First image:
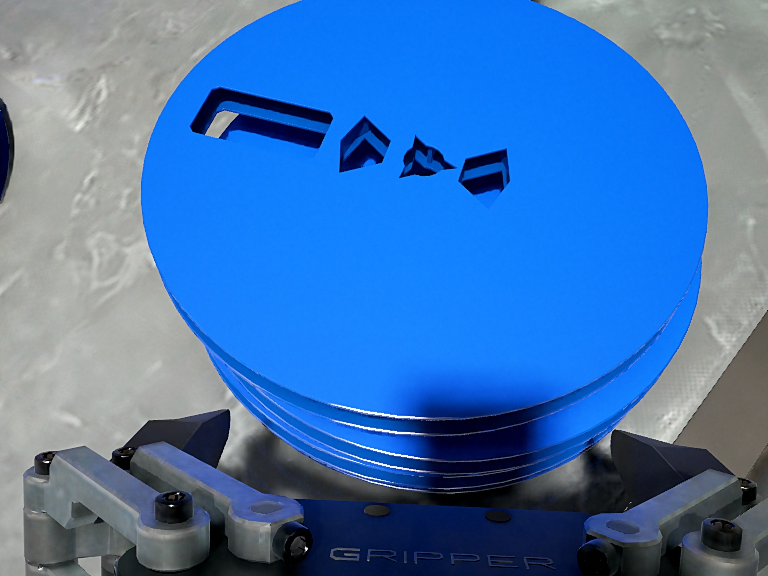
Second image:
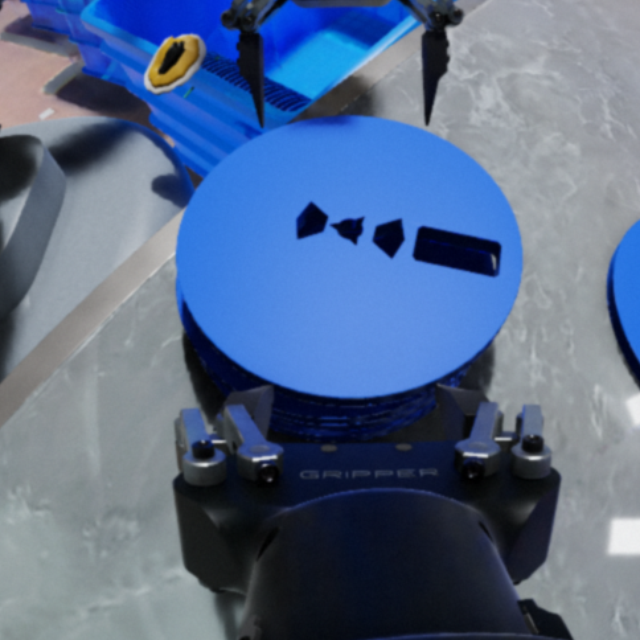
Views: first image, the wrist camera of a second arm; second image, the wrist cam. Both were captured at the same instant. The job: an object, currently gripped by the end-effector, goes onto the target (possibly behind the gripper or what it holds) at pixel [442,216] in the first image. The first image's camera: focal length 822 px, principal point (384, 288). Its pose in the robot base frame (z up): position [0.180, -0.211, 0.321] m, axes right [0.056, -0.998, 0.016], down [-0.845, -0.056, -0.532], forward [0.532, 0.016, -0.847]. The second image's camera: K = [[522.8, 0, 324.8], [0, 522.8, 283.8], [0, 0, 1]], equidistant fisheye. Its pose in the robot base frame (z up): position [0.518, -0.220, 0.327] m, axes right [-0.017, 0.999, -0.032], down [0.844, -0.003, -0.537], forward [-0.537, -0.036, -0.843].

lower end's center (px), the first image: (422, 183)
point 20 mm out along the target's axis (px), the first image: (447, 179)
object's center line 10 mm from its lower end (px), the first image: (423, 163)
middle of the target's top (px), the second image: (334, 261)
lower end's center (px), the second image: (349, 242)
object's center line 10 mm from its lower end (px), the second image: (349, 230)
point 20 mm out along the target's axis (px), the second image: (334, 239)
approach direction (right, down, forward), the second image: [0.03, 0.54, 0.84]
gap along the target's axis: 17.1 mm
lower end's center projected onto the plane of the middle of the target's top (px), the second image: (349, 261)
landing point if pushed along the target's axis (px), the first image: (419, 215)

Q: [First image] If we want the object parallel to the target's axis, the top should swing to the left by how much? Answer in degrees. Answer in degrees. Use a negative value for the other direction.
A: 0

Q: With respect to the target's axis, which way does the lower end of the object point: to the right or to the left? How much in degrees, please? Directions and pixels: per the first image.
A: 0°

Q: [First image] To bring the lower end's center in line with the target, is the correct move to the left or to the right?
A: right

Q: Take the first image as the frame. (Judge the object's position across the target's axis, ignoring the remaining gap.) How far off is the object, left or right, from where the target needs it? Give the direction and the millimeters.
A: 8.0 mm left

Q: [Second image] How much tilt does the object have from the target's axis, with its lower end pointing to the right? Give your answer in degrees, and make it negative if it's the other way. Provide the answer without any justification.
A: 0
